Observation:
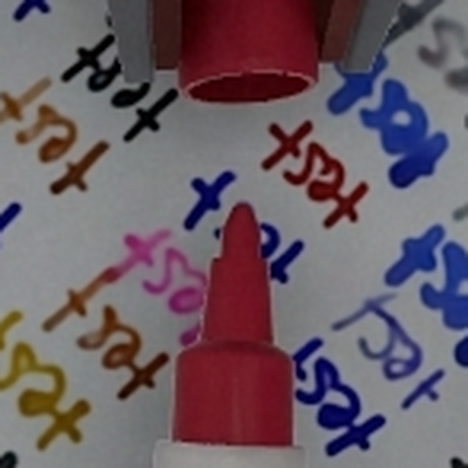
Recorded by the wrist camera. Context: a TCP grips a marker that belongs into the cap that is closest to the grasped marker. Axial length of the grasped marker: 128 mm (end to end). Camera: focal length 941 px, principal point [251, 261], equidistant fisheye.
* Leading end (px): [242, 201]
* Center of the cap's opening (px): [249, 89]
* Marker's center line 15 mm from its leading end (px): [236, 335]
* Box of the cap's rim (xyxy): [188, 73, 309, 103]
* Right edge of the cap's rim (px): [309, 84]
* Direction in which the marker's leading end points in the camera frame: [0.05, -0.99, 0.16]
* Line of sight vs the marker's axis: 77°
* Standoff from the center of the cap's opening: 13.1 mm
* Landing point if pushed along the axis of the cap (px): [234, 86]
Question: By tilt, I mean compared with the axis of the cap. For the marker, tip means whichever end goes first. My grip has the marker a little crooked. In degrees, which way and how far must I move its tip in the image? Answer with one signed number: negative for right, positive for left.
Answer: 7°
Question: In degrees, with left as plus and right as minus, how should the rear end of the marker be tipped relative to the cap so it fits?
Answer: -7°
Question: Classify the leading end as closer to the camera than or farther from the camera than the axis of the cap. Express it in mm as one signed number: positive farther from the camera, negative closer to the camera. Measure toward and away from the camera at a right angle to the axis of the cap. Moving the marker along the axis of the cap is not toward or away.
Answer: -1.6
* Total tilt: 9°
